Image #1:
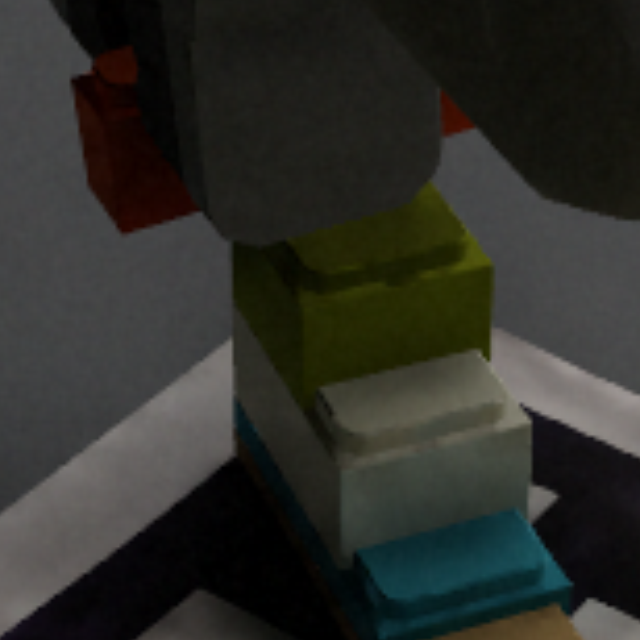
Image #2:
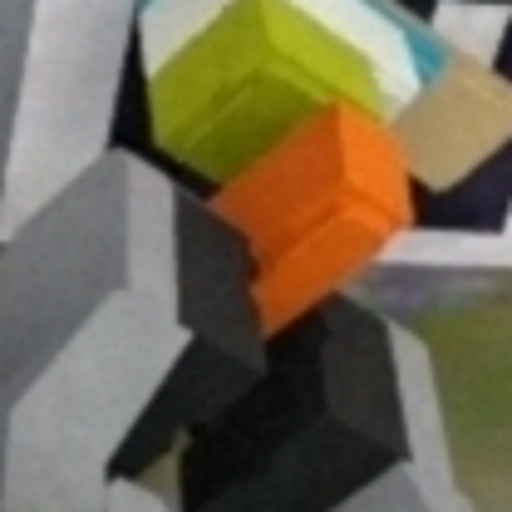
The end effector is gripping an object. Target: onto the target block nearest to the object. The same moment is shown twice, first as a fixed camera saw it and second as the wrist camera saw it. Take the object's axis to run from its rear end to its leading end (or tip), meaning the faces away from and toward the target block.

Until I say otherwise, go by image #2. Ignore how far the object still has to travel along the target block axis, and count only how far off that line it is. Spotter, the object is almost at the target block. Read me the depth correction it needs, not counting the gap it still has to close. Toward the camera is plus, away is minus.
+1.9 mm
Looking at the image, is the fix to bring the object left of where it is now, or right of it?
The fix is to bring it right.
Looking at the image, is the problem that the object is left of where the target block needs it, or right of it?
It's left of it.
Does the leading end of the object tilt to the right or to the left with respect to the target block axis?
Right
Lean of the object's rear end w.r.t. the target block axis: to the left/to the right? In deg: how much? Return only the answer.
Left, 6°
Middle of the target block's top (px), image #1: (360, 210)
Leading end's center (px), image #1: (304, 151)
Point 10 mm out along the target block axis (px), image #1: (360, 100)
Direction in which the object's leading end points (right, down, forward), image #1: [0.06, 0.85, 0.52]
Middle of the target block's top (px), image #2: (275, 147)
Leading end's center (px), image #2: (246, 216)
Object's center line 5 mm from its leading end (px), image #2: (247, 259)
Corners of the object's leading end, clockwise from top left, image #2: (100, 288), (337, 96), (400, 139), (163, 325)
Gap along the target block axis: 5.9 mm
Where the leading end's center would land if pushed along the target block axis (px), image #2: (237, 170)
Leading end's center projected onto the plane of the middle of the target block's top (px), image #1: (304, 215)
